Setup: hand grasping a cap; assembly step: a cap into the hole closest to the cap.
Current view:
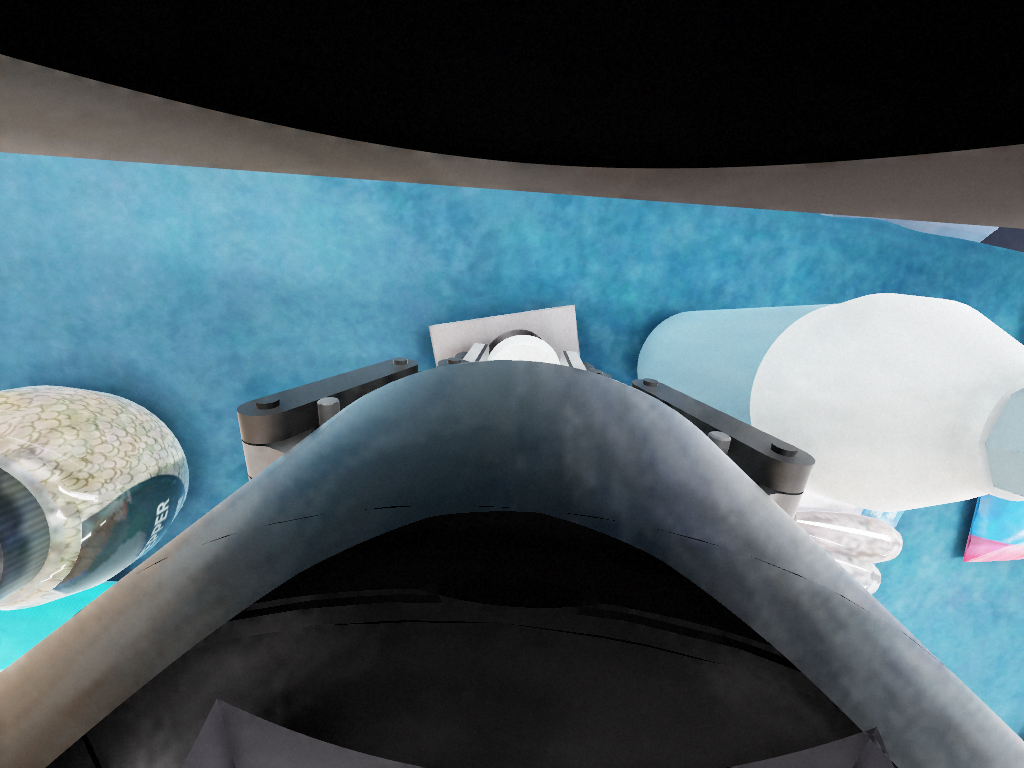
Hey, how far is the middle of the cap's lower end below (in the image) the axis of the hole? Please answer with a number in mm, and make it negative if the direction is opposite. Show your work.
Leading end at (522, 372), hole at (519, 367)
Gap along the axis ≈ 12.7 mm
Pushed straight in, it lands at (519, 368)
Its miss has a component of 1.0 px toward the bottom of the picture
Scale that way ≈ 1.93 px/mm
Offset = 1.0 / 1.93 = 0.5 mm
Final answer: 0.5
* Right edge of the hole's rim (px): (556, 366)
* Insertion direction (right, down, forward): [-0.11, -0.18, 0.98]
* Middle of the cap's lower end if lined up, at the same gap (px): (523, 371)
